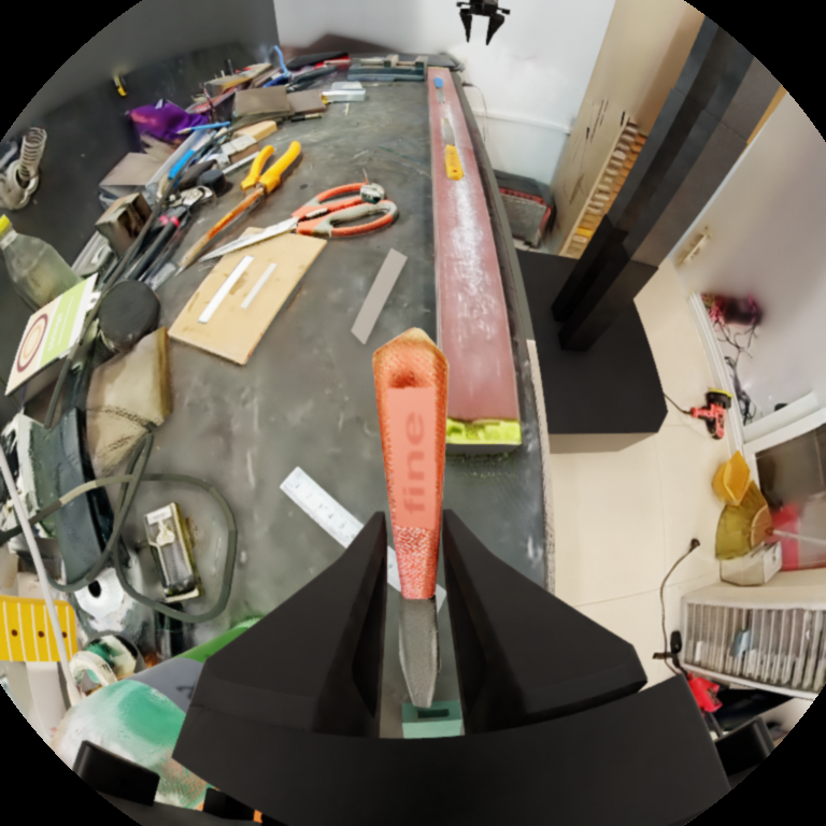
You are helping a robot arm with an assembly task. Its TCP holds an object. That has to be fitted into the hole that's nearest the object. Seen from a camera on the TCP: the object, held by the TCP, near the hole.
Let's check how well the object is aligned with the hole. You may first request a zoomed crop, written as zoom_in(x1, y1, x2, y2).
zoom_in(340, 630, 450, 740)
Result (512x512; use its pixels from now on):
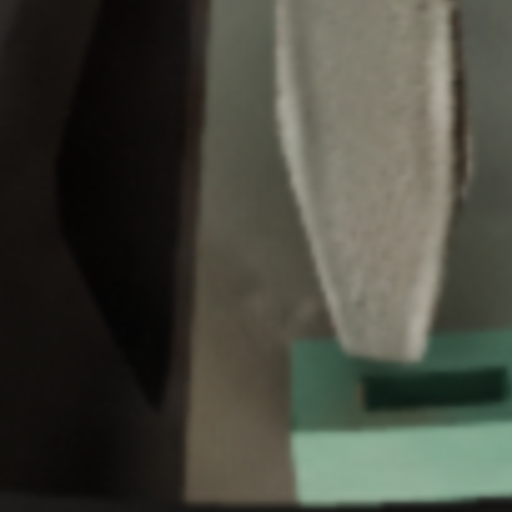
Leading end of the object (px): [382, 355]
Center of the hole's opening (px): [435, 389]
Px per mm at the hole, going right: 8.6
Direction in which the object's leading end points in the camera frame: [0.03, 0.97, 0.25]
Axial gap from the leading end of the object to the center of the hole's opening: 4.0 mm
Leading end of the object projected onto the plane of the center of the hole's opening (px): [382, 370]

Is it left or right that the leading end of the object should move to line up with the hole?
Right

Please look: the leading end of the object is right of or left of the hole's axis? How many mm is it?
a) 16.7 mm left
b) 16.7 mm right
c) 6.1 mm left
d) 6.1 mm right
c

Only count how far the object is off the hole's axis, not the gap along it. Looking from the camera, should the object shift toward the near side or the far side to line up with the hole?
Near side

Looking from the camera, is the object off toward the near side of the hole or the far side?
Far side

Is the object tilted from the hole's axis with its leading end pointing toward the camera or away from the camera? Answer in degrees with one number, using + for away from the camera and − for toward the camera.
4

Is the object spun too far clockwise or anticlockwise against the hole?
clockwise

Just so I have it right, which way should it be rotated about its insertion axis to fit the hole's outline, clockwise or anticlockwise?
Anticlockwise

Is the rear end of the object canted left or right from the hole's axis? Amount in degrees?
0°
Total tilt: 4°
